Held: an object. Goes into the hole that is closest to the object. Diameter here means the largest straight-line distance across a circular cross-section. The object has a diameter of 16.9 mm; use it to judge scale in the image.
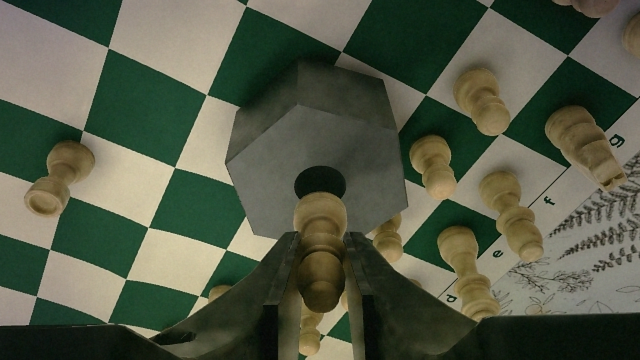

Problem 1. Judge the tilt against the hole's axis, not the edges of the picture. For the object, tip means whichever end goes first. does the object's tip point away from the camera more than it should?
yes

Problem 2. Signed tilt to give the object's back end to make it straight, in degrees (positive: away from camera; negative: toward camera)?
+9.6°

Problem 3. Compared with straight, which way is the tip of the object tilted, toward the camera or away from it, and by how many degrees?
Away from the camera, 9.6°

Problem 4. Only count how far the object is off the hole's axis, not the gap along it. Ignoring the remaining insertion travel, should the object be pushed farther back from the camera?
No.

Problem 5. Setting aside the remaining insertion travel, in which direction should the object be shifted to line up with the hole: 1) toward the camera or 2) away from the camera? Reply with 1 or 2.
1
